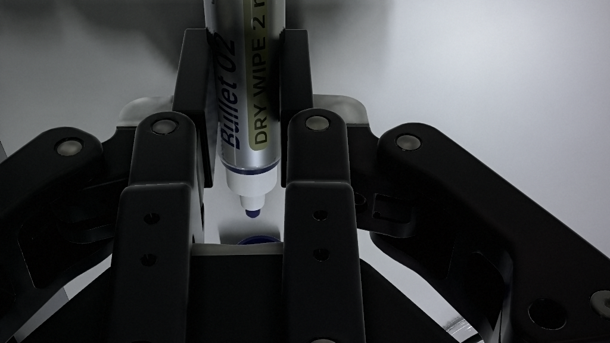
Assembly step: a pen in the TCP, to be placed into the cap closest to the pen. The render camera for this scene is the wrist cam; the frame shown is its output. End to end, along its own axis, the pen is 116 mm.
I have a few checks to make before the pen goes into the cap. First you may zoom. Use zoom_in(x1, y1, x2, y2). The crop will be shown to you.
zoom_in(180, 123, 400, 343)
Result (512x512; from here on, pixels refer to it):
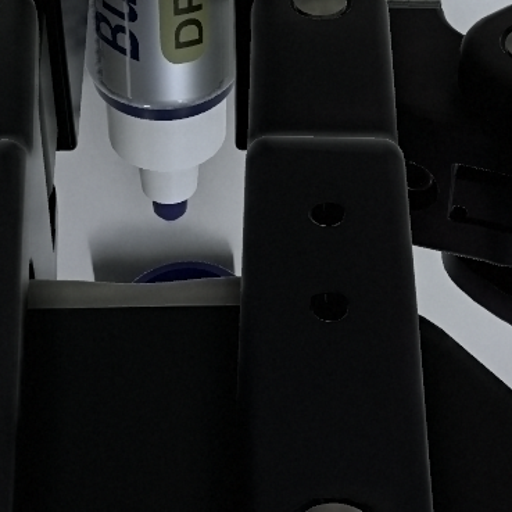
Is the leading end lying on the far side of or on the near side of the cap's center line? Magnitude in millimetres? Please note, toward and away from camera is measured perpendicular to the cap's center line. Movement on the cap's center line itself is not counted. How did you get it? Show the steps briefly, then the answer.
Leading end at (170, 223), cap at (183, 309)
Gap along the axis ≈ 17.0 mm
Pushed straight in, it lands at (183, 311)
Its miss has a component of 2.4 px to the near side
Scale that way ≈ 5.47 px/mm
Offset = 2.4 / 5.47 = 0.4 mm
Answer: near side, 0.4 mm
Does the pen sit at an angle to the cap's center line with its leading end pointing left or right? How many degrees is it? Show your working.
Leading end at (170, 223)
30 mm back along its center line: (163, 42)
If it were straight, that would be at (145, 44)
The difference has a component of 18.1 px right
At about 8.54 px/mm, that's 18.1 / 8.54 = 2.1 mm
Its rear end leans asin(2.1 / 30) = 4° that way, so its leading end points left
Answer: left, 4°
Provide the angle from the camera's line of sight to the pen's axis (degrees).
45°
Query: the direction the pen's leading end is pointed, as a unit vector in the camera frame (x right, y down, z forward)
[-0.02, 0.75, 0.66]
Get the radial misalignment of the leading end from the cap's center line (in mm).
0.4 mm
